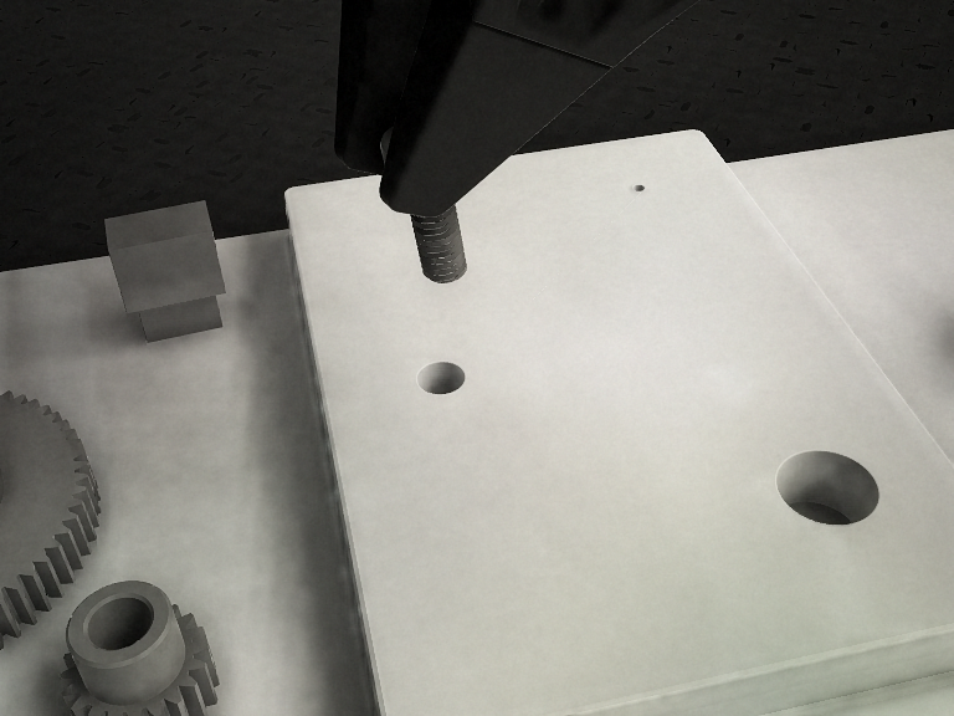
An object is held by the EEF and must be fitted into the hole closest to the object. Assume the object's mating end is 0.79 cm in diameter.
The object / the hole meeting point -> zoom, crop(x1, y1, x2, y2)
crop(260, 170, 550, 460)
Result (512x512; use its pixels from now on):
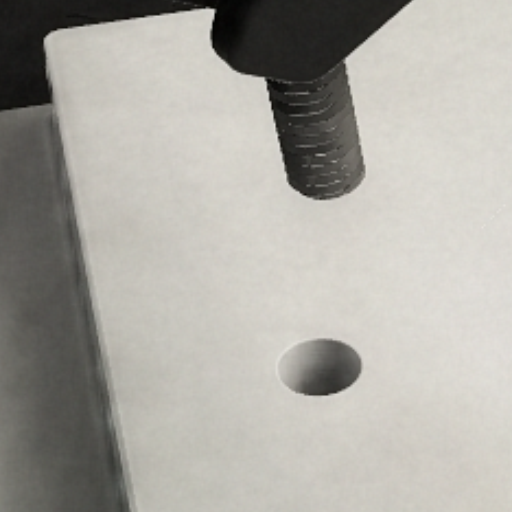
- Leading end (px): (326, 175)
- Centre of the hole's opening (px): (319, 366)
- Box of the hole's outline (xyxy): [278, 338, 360, 394]
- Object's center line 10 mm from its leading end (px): (310, 97)
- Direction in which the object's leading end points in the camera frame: [0.14, 0.70, 0.70]
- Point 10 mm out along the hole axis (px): (314, 295)
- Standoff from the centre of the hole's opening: 24.6 mm
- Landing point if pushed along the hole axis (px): (336, 357)

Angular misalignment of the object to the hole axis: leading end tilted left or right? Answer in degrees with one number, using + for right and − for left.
7

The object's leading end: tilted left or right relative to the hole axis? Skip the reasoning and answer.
Right

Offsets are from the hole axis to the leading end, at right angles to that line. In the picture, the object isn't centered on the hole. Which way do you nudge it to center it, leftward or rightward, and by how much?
Leftward, 2.0 mm

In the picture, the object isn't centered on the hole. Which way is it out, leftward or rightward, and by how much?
Rightward, 2.0 mm

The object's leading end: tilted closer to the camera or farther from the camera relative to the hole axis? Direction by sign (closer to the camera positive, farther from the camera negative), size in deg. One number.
-3

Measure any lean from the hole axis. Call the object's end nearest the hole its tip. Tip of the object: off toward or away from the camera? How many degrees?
Away, 3°

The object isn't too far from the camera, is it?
Yes, it is.

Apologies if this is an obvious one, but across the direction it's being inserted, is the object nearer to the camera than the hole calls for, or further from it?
further
